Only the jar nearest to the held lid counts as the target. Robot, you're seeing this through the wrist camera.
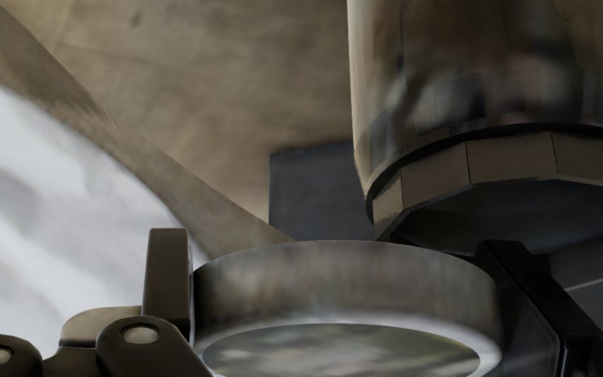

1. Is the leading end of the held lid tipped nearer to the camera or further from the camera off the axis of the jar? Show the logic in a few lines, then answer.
If it were straight, the held lid would be seen about 67° from end-on
It's seen about 71° from end-on
Its tail end leans 71 - 67 = 4° further from the camera, so its leading end points nearer to the camera
Final answer: nearer
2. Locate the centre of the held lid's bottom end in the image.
(334, 296)
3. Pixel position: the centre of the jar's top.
(517, 244)
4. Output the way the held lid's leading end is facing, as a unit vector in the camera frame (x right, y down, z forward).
[0.06, -0.89, 0.45]
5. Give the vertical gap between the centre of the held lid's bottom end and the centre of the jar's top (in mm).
9.3
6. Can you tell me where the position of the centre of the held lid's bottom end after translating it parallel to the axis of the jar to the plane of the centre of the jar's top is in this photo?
(333, 248)
